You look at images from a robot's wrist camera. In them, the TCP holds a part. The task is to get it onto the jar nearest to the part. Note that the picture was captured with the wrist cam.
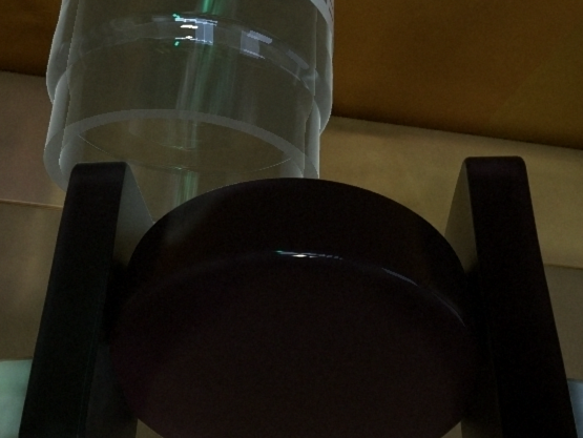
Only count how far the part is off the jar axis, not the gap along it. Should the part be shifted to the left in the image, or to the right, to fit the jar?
It should be shifted to the left.

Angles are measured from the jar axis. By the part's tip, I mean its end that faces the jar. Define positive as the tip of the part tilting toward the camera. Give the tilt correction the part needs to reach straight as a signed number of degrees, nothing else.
24

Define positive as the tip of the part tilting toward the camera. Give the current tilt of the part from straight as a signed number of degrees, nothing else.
-24

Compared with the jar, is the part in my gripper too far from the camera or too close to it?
It's too close to the camera.

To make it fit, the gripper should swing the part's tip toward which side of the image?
Left

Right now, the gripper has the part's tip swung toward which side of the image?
Right
